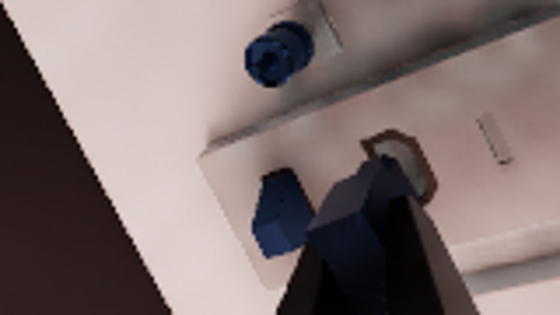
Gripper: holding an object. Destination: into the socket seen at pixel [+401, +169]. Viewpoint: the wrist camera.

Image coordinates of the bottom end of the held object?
(395, 188)
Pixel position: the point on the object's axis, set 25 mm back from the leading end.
(365, 266)
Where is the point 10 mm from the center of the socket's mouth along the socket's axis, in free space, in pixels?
(395, 189)
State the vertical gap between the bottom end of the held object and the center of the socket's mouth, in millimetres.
28 mm
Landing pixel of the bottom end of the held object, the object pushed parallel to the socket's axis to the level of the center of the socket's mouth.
(415, 131)
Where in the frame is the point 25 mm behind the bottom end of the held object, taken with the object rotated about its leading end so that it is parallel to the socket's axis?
(368, 265)
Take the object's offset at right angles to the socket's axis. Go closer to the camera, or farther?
Farther.
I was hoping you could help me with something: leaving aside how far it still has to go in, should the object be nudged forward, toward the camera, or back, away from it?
back
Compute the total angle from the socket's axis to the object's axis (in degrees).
1°
